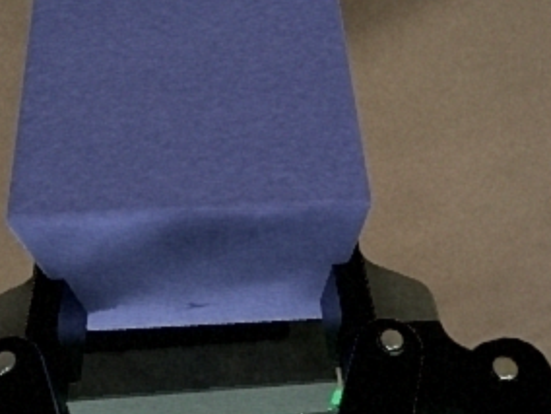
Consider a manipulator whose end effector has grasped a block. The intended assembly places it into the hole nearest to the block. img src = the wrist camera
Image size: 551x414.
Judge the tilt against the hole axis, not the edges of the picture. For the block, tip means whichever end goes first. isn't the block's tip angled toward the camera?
no
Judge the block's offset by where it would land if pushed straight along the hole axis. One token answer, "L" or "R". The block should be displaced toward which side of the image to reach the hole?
L
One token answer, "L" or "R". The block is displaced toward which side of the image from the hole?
R
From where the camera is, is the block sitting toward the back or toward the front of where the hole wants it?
front
